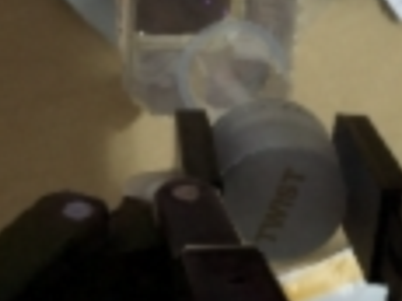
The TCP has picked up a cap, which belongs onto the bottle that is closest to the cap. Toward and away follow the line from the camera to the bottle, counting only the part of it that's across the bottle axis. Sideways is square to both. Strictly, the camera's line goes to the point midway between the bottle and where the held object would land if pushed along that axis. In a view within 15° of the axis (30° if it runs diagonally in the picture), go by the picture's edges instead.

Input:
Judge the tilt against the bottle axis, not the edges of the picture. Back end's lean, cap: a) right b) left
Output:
b
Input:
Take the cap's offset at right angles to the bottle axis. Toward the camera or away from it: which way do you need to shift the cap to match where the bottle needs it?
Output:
Toward
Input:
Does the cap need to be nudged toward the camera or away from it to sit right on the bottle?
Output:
Toward it
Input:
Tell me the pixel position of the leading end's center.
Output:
(266, 158)
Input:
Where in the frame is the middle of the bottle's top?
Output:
(246, 99)
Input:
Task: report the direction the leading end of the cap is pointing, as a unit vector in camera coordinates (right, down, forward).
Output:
[-0.01, -0.36, 0.93]
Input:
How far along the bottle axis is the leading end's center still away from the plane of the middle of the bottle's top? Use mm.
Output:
22.3 mm
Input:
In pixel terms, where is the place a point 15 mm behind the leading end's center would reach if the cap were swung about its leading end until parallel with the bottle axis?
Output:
(282, 188)
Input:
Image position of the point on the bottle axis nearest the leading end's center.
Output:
(266, 133)
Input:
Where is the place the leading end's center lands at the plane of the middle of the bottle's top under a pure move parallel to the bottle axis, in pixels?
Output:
(246, 121)
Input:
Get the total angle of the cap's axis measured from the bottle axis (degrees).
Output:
6
